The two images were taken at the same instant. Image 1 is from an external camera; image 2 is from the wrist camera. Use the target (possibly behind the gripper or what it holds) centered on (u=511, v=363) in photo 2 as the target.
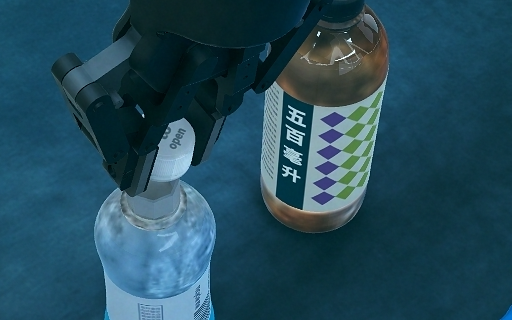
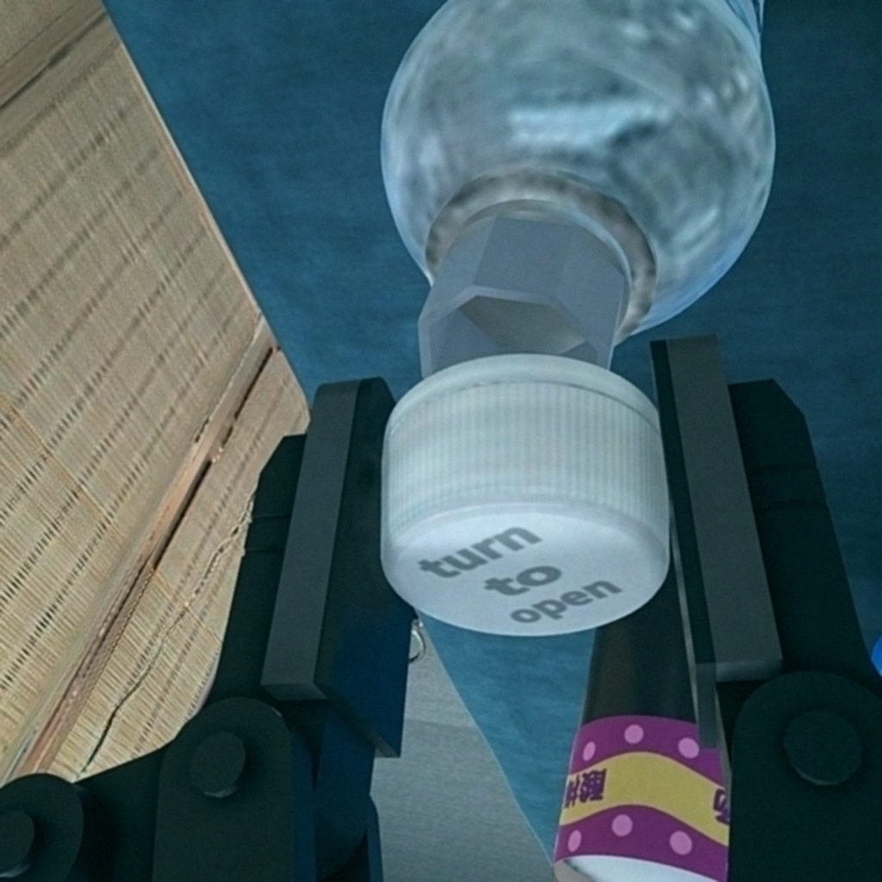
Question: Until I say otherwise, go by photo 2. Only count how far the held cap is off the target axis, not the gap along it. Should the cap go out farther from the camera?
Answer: Yes
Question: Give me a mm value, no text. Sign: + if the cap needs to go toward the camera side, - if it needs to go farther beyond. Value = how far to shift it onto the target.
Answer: -2.8
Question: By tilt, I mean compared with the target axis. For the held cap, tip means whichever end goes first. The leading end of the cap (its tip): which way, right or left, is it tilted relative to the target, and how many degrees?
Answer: Left, 12°
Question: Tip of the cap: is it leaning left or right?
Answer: Left.
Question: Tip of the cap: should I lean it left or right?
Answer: Right.
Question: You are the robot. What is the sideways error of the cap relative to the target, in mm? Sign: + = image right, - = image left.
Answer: +3.9 mm
